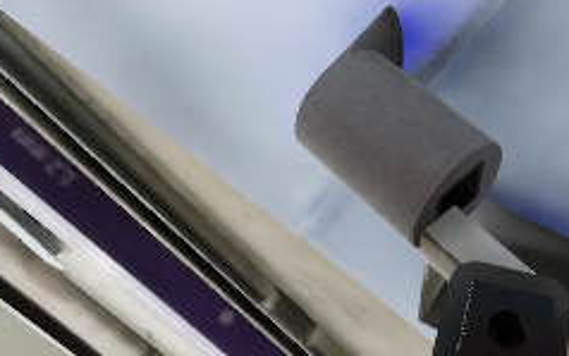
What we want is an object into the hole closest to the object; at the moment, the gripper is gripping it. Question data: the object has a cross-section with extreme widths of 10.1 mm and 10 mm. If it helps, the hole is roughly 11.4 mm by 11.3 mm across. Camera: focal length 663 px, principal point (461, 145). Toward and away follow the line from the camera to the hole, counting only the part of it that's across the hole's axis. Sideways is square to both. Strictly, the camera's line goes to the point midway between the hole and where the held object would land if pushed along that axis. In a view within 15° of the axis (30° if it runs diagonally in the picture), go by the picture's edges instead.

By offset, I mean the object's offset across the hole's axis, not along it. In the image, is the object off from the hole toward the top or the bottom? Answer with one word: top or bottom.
bottom
